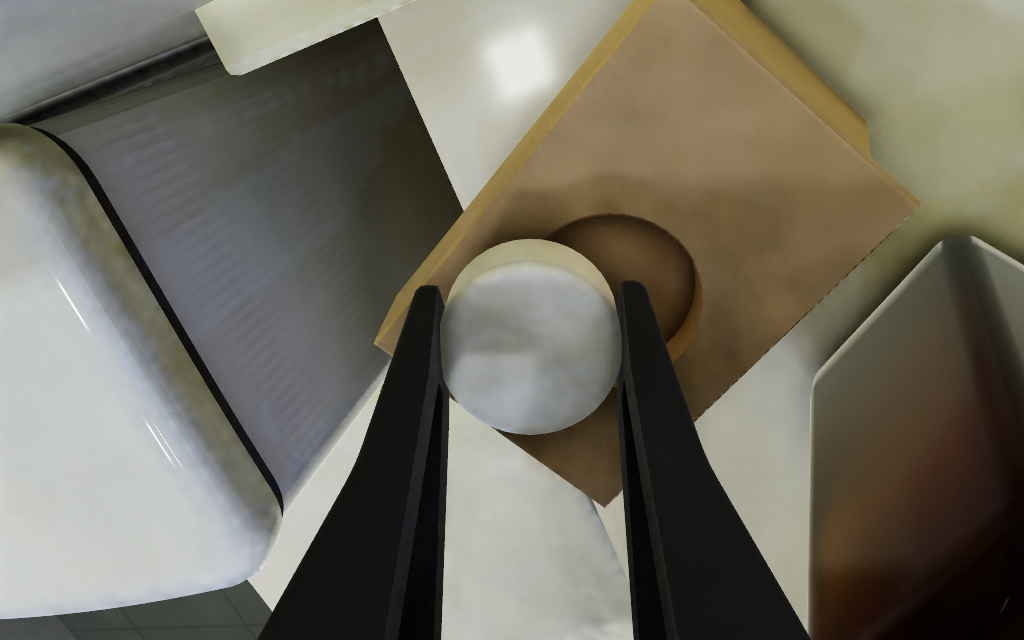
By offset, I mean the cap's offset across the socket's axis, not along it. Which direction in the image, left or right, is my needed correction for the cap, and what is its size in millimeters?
Right, 13.9 mm
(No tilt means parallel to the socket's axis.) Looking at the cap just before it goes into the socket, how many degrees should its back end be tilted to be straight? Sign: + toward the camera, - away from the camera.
-5°
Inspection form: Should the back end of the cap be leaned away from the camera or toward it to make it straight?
The back end should be leaned 5° away from the camera.
